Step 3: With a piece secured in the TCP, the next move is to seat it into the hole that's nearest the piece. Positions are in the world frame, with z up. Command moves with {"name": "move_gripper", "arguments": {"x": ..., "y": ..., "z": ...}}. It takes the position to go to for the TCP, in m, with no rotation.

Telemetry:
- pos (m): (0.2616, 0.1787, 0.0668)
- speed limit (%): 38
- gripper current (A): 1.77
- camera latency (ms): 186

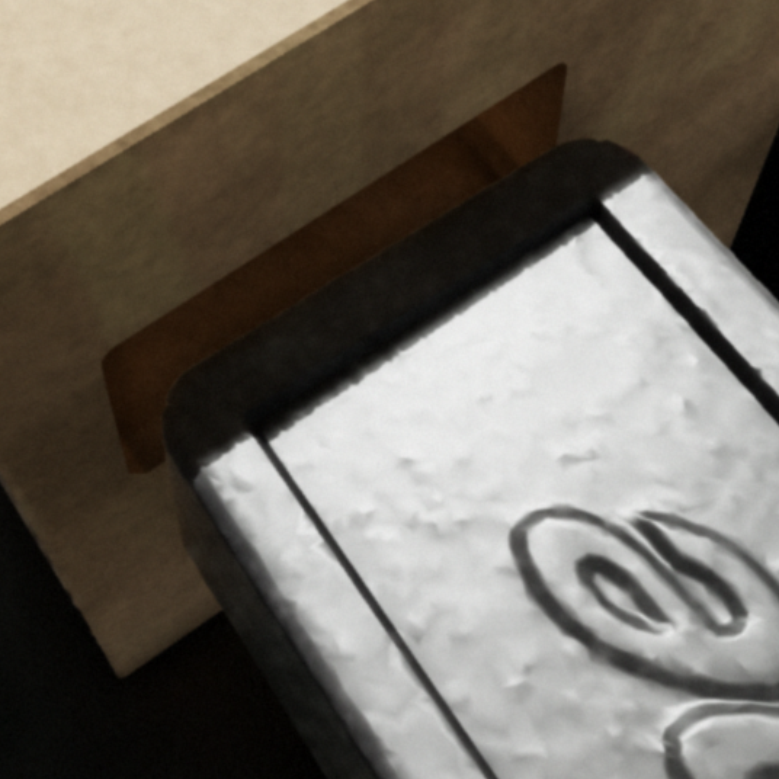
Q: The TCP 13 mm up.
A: {"name": "move_gripper", "arguments": {"x": 0.2616, "y": 0.1787, "z": 0.0798}}
